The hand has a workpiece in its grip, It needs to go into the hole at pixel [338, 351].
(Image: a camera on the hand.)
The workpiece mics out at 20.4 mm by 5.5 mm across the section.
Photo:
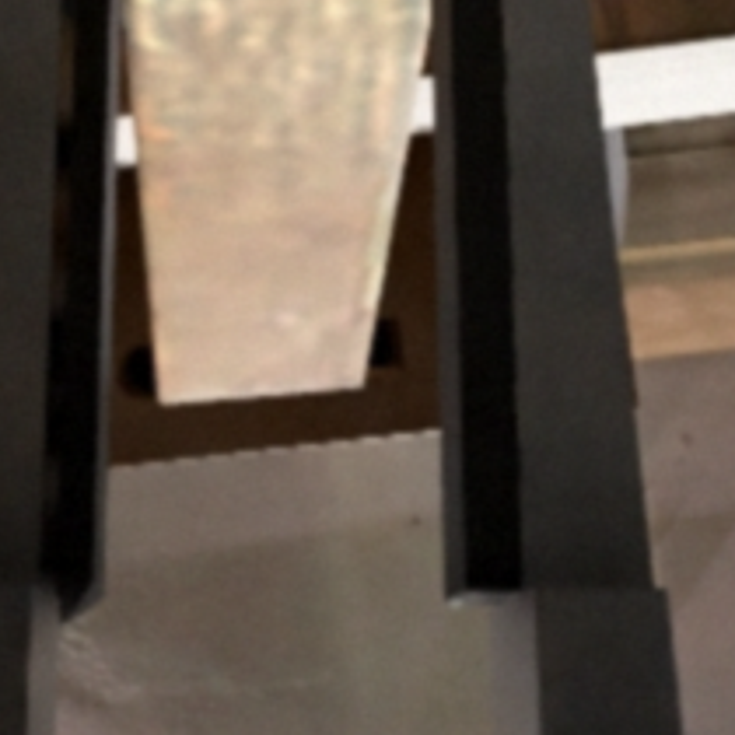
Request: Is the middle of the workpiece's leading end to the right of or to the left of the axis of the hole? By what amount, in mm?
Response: Left, 17 mm
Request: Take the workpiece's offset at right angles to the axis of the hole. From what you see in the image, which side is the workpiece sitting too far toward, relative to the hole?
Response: The left
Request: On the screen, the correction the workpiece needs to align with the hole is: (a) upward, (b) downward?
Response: (b) downward
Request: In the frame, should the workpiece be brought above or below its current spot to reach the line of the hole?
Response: Below
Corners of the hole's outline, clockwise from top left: [270, 331], [398, 317], [405, 371], [277, 386]
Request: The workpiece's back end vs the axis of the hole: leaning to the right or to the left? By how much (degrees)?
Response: Right, 0.5°
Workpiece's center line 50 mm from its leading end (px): [267, 183]
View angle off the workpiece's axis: 17.0°
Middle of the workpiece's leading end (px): [258, 370]
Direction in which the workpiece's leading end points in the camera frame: [0.00, 0.48, 0.88]
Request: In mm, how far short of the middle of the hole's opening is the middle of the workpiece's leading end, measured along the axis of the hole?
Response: Can't tell exactly from nearly end-on: roughly 203 to 250 mm. A side view would help.
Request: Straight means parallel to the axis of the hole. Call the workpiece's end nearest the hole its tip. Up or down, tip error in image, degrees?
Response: Down 18.9°
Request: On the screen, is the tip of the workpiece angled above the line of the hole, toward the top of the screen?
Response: No
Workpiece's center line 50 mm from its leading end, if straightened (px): [262, 392]
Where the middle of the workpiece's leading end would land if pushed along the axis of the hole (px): [251, 330]
